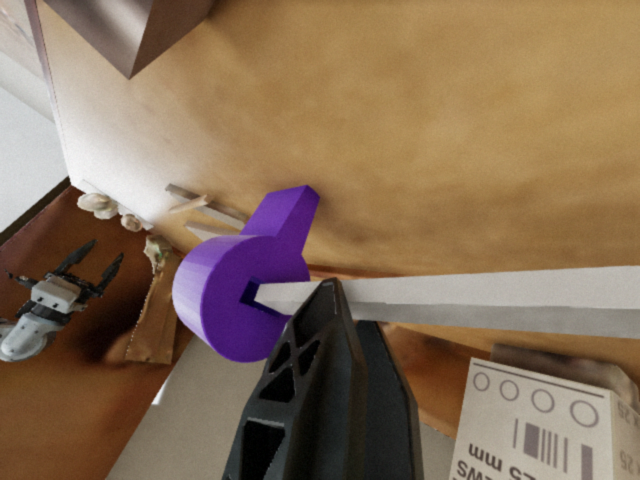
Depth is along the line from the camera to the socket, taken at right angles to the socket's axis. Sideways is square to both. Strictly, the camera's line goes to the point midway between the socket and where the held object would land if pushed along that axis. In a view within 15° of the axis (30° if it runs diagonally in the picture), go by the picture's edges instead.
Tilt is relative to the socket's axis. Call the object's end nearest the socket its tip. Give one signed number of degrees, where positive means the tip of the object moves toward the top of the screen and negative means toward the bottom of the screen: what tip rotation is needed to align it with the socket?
11
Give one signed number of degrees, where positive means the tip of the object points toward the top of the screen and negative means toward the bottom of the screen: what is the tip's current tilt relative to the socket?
-11
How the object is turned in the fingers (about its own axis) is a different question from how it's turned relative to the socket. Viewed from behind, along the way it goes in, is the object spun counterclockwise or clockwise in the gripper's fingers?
counterclockwise
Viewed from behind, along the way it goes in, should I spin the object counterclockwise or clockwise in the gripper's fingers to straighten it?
clockwise
